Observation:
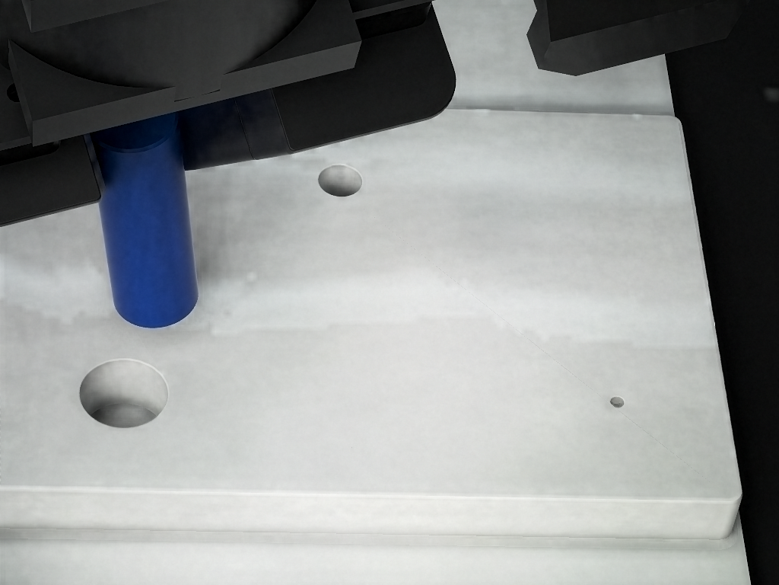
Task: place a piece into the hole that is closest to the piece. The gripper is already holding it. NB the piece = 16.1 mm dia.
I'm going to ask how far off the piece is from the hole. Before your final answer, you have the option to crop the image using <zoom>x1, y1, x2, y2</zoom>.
<zoom>0, 80, 460, 540</zoom>
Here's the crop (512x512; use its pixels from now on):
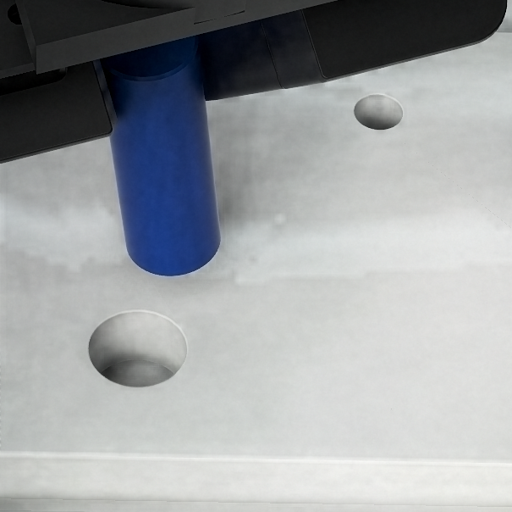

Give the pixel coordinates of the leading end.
(173, 240)

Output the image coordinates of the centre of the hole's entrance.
(137, 347)

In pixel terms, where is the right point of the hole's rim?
(186, 348)

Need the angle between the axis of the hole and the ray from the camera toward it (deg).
39°

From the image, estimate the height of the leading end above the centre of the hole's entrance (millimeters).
21.6 mm

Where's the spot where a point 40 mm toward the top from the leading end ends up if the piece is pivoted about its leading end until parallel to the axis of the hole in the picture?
(178, 74)

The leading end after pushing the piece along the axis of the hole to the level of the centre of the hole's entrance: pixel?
(171, 322)

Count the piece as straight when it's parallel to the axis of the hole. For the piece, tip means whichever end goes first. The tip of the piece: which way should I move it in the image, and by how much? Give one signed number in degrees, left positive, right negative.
6°

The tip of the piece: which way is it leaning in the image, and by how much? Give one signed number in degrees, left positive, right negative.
-6°

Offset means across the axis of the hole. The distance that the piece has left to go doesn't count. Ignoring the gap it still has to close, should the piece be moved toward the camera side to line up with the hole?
Yes

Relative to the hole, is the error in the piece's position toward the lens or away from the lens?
Away from the lens

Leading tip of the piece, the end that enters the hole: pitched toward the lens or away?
Away

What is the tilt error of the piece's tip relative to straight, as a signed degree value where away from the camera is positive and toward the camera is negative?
+2°
